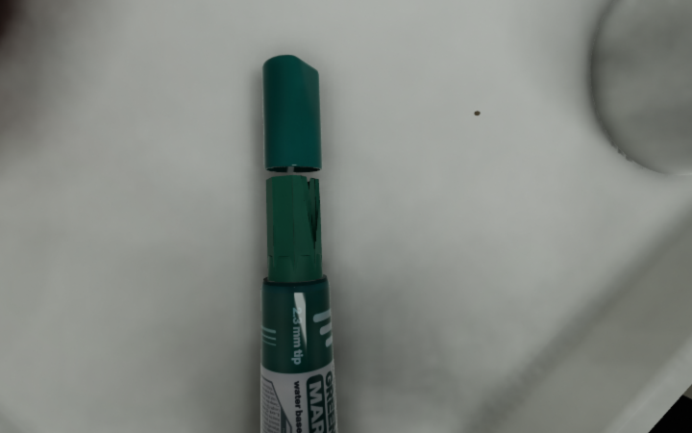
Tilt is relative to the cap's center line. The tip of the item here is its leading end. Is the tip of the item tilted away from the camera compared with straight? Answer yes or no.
yes

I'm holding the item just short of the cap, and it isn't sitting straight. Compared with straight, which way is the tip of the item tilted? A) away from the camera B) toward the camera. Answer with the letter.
A

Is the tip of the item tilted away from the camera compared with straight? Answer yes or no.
yes
